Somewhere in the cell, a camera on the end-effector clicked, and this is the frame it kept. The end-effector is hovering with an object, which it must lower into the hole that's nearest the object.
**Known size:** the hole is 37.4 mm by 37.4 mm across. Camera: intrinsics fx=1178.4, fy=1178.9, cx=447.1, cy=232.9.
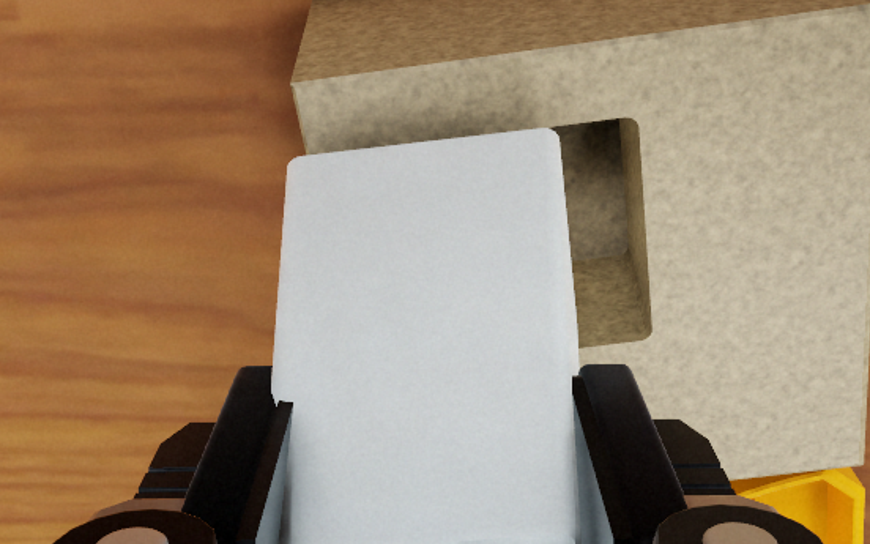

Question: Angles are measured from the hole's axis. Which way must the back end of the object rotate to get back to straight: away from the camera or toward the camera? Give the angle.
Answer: Toward the camera, 8°
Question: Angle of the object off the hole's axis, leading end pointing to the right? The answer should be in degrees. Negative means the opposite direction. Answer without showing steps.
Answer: 1
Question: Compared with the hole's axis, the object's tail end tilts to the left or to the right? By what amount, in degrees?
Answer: 1° left
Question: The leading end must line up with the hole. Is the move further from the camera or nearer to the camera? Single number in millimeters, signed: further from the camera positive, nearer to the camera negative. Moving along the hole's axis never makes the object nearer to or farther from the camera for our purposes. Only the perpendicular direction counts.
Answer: 5.7
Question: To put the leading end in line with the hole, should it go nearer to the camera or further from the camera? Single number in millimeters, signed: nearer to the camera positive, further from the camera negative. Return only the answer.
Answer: -5.7
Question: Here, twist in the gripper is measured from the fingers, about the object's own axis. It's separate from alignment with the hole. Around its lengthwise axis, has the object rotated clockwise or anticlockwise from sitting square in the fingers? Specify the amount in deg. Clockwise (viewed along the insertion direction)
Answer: 8° anticlockwise
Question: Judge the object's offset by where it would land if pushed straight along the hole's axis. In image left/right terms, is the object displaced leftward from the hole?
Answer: Yes
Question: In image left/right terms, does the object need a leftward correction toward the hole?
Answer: No
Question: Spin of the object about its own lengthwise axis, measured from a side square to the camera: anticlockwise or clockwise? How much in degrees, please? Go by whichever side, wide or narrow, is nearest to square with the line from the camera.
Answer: 9° anticlockwise
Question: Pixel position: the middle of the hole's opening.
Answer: (516, 250)
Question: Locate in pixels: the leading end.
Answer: (439, 244)
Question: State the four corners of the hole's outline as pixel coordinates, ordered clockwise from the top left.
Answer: (365, 151), (638, 115), (652, 339), (408, 369)
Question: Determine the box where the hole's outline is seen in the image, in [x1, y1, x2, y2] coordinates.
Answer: [365, 115, 652, 369]
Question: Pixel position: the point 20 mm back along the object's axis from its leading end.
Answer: (438, 345)
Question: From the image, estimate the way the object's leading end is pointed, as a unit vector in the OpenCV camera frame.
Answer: [0.00, -0.62, 0.79]
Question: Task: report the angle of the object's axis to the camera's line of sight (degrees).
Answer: 39
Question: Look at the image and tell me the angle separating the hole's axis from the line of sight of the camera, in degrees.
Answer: 31
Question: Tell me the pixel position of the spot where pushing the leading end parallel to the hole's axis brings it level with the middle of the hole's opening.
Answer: (439, 220)
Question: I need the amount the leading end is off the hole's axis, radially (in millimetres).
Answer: 12.1
